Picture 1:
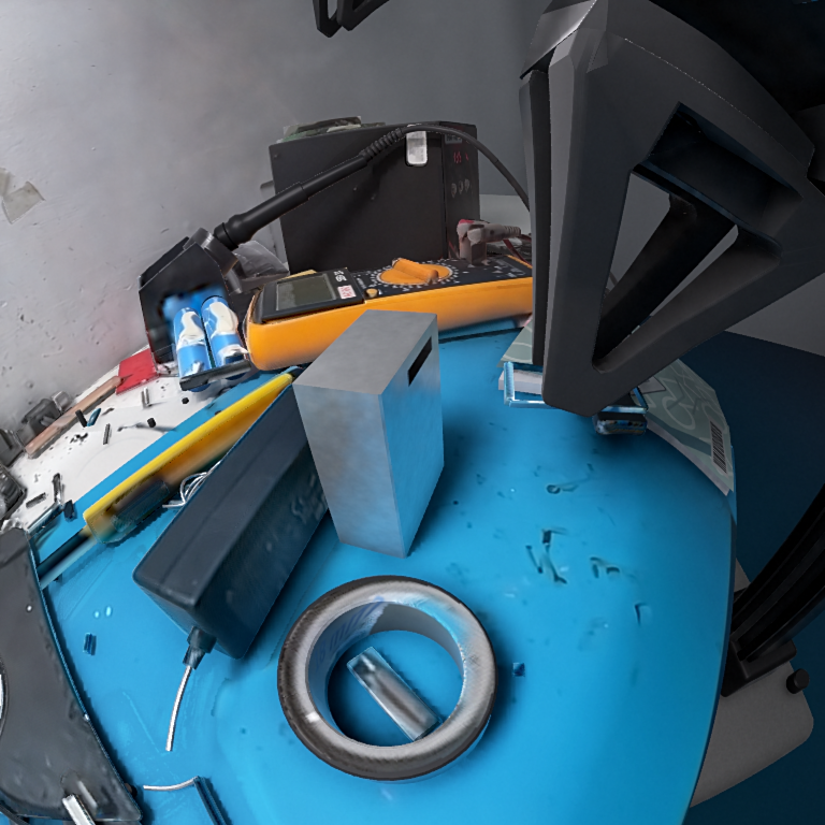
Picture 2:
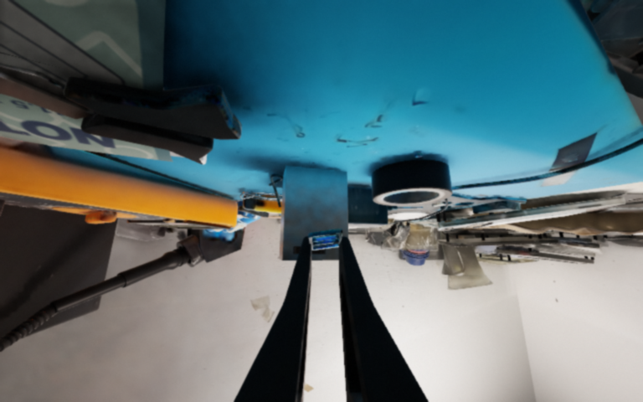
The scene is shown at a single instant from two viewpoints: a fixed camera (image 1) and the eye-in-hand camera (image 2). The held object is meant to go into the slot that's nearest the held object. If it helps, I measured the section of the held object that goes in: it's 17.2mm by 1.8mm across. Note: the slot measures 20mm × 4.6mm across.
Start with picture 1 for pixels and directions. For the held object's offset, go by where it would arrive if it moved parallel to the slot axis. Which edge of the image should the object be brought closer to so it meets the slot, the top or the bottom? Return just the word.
top
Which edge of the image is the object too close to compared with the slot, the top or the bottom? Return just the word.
bottom
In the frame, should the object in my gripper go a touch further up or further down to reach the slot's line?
up
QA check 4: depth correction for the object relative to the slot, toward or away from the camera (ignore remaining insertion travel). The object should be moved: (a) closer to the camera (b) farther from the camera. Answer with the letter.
b
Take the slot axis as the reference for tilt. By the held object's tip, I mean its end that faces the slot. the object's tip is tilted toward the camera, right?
yes
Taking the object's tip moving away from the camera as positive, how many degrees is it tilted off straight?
-13°
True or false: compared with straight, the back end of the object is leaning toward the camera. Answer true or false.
false
